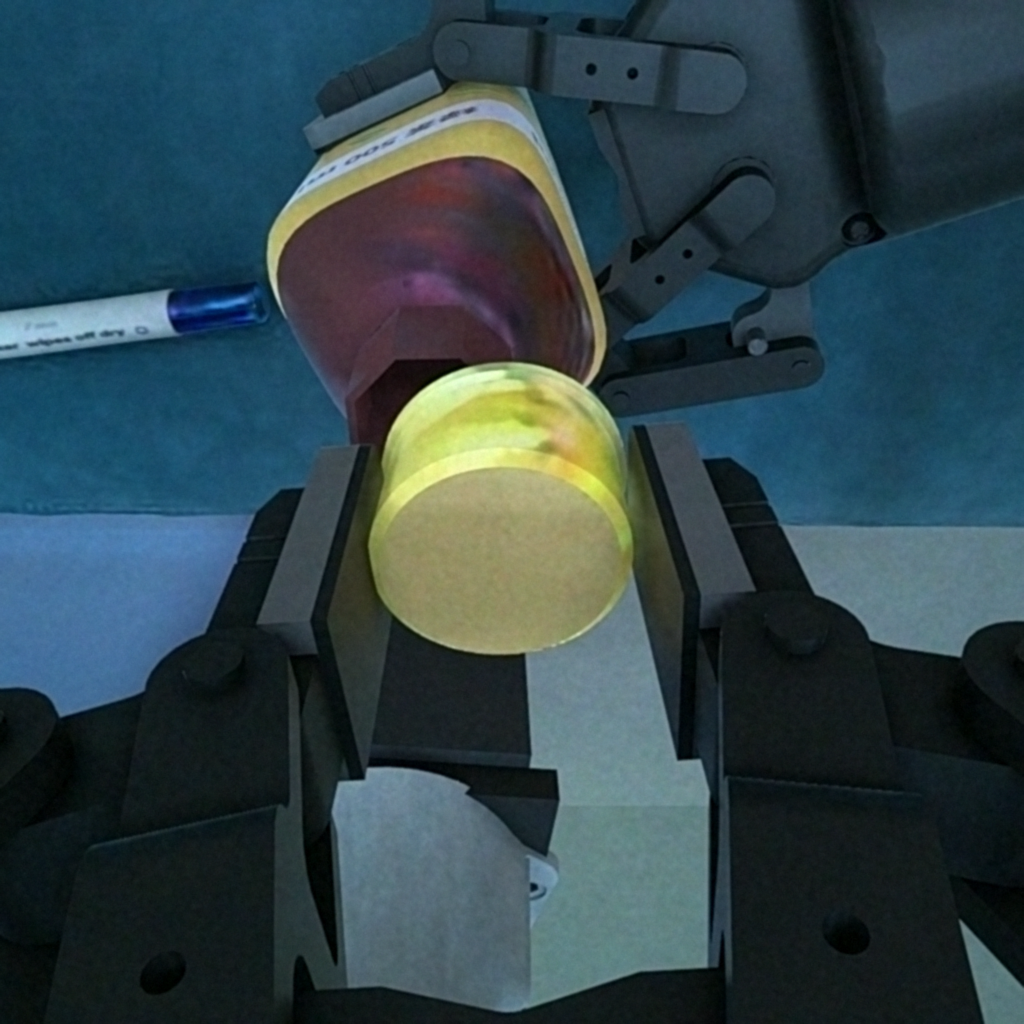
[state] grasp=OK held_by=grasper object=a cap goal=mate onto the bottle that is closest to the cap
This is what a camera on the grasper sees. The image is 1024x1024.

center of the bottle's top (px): [432, 429]
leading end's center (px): [504, 469]
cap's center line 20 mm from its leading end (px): [505, 554]
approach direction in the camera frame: [-0.03, -0.53, 0.85]
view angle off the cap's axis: 30°
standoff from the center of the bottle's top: 17 mm
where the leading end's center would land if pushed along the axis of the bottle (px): [501, 417]
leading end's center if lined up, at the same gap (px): [427, 482]

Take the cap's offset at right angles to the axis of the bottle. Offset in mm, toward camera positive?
2 mm

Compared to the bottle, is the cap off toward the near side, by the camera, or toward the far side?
Toward the near side, 2 mm.

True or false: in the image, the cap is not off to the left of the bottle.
True

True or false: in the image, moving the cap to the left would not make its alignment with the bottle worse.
True

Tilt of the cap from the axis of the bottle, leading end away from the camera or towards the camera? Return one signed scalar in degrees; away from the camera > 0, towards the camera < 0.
-1
